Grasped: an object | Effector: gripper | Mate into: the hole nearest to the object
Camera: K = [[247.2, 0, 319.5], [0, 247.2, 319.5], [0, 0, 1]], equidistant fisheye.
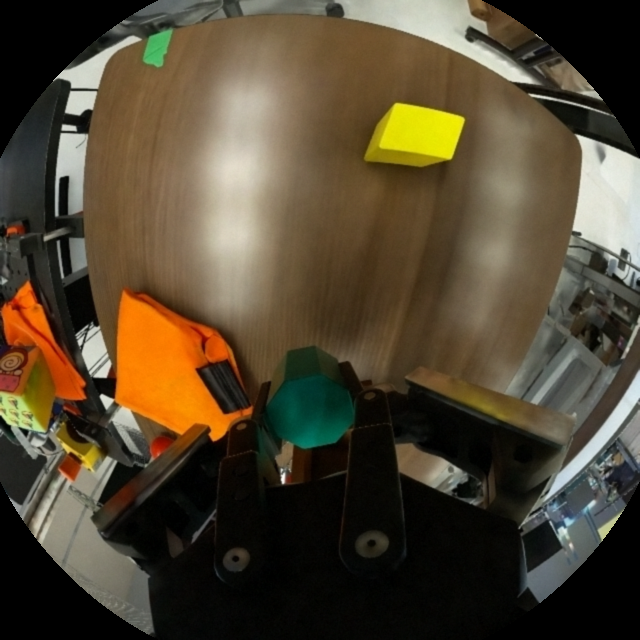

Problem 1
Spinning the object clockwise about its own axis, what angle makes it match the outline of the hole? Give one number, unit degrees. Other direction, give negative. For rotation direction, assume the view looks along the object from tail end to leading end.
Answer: +8
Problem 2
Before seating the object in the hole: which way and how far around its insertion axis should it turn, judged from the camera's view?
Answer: clockwise 8°
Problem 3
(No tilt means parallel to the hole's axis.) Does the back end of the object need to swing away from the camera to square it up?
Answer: No
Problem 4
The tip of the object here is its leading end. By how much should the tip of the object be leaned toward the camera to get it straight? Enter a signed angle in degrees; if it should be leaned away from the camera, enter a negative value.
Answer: -14°
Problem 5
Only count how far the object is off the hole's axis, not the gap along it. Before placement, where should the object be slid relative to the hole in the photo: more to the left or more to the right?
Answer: It should be slid more to the right.
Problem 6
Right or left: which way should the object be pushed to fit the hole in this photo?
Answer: It should be pushed to the right.
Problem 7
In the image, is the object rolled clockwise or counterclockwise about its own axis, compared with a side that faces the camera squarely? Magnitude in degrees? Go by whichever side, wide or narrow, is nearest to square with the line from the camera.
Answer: Clockwise, 4°
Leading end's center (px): (316, 422)
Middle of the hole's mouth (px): (336, 456)
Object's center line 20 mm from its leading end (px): (309, 391)
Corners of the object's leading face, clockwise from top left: (299, 407), (329, 401), (339, 442), (300, 449)
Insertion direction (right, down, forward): [0.17, 0.88, 0.45]
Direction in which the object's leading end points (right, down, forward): [0.19, 0.96, 0.22]
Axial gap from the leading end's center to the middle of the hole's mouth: 39 mm
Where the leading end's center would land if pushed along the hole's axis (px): (327, 458)
